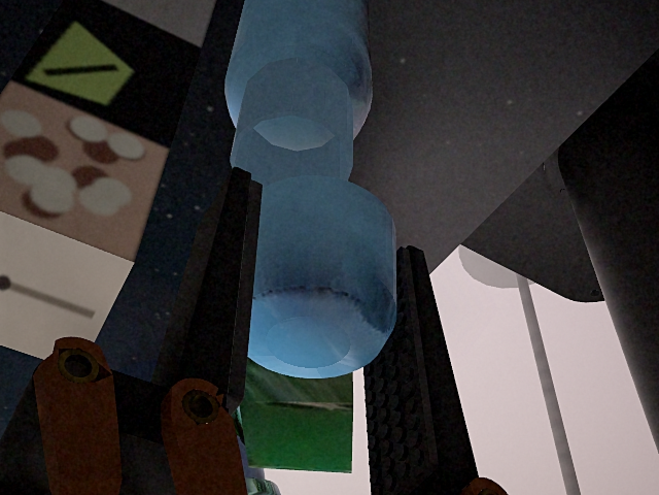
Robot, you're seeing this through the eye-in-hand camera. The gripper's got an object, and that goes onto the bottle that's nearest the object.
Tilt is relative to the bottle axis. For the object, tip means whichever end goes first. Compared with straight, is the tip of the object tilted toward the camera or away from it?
The tip is tilted 5° toward the camera.
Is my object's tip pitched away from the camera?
No.
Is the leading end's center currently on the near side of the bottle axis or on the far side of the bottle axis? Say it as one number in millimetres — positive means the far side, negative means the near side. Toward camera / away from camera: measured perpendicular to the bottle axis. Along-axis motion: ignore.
1.9
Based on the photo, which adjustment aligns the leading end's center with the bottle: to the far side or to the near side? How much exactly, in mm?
1.9 mm to the near side
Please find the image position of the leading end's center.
[316, 235]
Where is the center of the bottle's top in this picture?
[291, 164]
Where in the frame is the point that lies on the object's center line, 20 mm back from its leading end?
[311, 298]
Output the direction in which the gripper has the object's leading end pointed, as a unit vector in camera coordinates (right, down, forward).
[0.04, -0.72, 0.69]
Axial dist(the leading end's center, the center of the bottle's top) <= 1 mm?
no
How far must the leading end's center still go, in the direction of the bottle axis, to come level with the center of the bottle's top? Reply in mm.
26.5 mm
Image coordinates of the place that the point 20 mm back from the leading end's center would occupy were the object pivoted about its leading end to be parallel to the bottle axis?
[313, 293]
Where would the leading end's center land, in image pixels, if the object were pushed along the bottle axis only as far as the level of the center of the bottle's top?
[319, 172]
